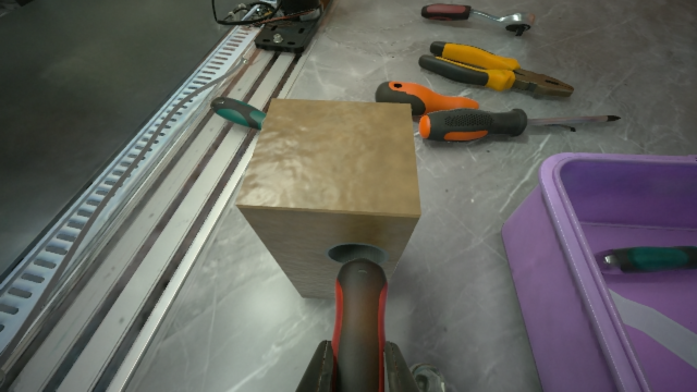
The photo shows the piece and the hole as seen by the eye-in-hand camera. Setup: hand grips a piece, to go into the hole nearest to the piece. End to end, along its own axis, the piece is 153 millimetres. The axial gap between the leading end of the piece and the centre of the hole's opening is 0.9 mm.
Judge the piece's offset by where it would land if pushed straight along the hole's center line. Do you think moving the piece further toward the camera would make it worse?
No
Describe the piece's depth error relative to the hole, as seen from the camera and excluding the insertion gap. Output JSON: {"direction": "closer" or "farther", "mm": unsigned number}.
{"direction": "farther", "mm": 2.3}
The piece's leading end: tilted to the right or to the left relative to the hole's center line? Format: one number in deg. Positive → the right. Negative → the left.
0.4
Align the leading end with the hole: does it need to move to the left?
yes
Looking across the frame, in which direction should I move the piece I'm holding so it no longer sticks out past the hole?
To the left.
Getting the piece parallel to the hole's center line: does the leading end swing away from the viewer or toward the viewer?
away
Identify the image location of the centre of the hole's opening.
(356, 255)
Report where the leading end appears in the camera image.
(362, 260)
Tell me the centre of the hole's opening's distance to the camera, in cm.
10.5 cm
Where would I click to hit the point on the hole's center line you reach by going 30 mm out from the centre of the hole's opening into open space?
(352, 343)
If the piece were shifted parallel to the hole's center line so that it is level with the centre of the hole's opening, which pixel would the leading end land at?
(362, 258)
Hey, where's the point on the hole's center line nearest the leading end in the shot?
(356, 257)
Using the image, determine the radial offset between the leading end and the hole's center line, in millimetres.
3.3 mm
